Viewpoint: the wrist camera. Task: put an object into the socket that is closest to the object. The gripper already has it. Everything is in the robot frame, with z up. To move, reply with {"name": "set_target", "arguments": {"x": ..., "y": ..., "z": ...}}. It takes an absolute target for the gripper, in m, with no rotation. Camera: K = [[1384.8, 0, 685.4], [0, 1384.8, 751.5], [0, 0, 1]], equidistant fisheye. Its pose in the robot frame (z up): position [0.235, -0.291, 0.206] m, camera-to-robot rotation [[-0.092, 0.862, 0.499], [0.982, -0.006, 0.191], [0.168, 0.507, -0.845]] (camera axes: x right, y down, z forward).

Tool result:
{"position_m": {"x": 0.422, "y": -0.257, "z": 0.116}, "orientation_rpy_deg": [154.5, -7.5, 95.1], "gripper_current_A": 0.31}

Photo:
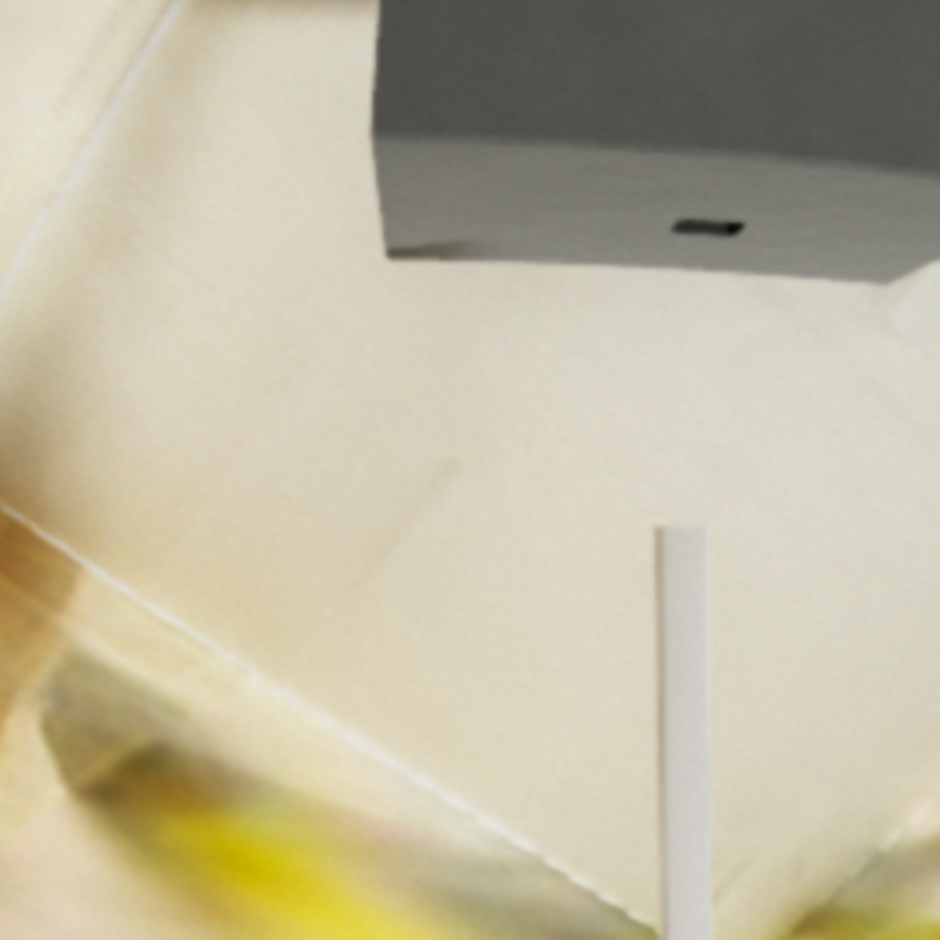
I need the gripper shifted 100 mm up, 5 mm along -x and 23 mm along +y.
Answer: {"name": "set_target", "arguments": {"x": 0.417, "y": -0.234, "z": 0.216}}
